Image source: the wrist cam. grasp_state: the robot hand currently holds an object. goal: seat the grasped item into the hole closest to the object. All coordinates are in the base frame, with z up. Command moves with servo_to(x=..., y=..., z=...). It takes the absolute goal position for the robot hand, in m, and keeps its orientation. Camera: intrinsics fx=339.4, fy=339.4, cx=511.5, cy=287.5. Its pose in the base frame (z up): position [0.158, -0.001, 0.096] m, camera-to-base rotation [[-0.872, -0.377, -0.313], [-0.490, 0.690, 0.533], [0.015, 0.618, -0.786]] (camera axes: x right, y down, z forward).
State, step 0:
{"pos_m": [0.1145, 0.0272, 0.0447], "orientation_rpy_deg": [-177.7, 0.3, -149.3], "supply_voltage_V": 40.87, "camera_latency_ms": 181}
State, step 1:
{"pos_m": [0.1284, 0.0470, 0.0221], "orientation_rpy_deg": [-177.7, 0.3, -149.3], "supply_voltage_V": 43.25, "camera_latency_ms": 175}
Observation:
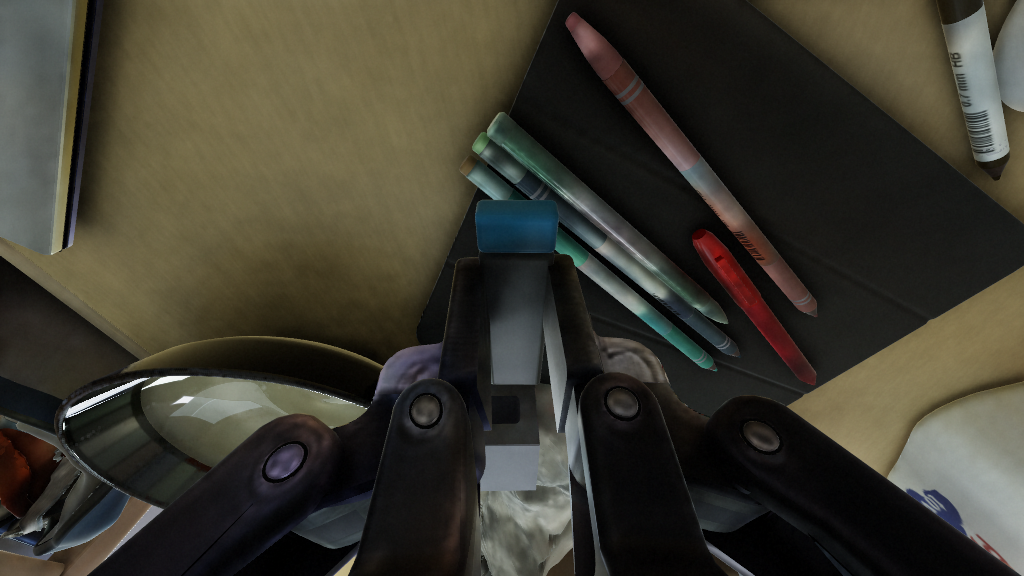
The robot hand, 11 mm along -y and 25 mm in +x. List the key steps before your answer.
Now at [0.1284, 0.0470, 0.0221]
Move by [0.0250, -0.0110, 0.0000]
x: 0.1284 + 0.0250 = 0.1534
y: 0.0470 - 0.0110 = 0.0360
z: 0.0221 + 0.0000 = 0.0221
Final answer: servo_to(x=0.1534, y=0.0360, z=0.0221)

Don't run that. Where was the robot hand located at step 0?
[0.1145, 0.0272, 0.0447]
